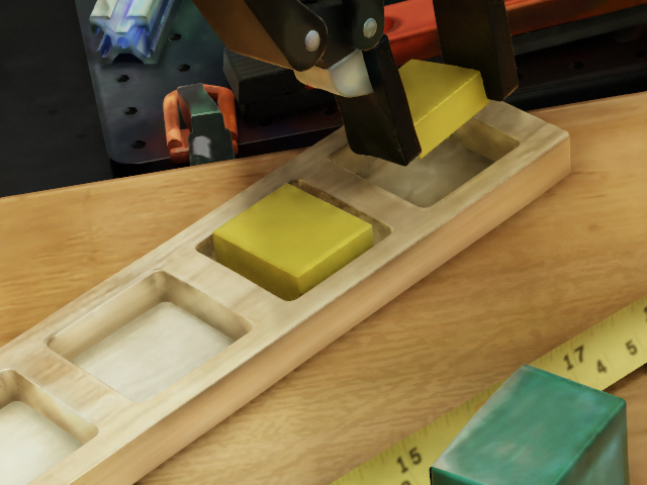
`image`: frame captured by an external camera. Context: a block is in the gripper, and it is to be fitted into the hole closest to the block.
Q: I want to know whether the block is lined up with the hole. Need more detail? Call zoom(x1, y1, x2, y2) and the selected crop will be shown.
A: zoom(270, 0, 620, 350)
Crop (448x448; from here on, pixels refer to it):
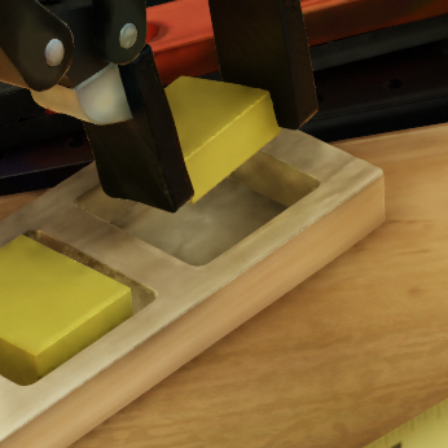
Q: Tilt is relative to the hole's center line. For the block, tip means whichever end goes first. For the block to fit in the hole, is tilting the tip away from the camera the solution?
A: Yes
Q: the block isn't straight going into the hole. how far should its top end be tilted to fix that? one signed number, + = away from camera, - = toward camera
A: -7°
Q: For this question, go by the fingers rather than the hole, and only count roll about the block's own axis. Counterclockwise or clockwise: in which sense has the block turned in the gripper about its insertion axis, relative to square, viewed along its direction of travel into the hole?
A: Counterclockwise
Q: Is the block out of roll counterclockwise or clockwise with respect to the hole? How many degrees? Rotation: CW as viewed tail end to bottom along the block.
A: Counterclockwise, 6°
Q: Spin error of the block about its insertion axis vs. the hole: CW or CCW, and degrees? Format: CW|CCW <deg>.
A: CCW 6
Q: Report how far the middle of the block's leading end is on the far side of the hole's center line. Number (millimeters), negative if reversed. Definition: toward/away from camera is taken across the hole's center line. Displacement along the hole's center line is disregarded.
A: -0.1
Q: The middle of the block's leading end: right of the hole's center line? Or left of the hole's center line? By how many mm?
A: Left, 0.4 mm
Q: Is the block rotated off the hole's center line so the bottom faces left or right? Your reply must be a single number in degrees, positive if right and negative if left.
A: 9
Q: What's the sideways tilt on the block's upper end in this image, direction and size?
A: Left, 9°
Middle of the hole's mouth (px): (197, 193)
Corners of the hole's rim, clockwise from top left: (69, 203), (195, 122), (325, 182), (199, 269)
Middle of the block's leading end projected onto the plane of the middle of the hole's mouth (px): (195, 193)
